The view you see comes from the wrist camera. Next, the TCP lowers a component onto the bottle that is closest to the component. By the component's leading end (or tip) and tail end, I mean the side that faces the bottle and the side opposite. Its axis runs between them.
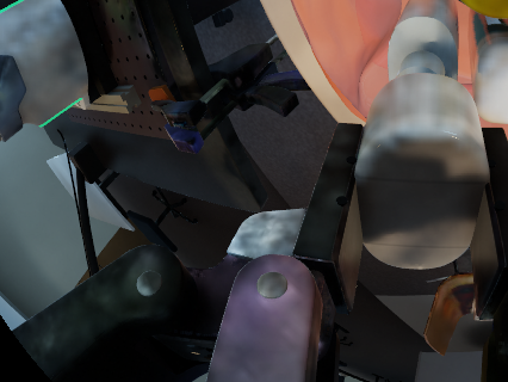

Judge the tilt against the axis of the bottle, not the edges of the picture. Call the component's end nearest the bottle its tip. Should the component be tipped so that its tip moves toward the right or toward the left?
Its tip should move toward the right.
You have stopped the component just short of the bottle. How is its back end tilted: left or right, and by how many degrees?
Right, 5.0°
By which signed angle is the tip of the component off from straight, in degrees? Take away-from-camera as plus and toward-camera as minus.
+2.2°
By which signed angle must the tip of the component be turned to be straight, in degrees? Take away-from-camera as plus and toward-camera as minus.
-2.2°
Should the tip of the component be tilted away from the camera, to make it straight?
No
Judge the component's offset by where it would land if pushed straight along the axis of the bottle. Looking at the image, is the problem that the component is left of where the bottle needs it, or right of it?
It's right of it.
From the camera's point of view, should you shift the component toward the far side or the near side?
The far side
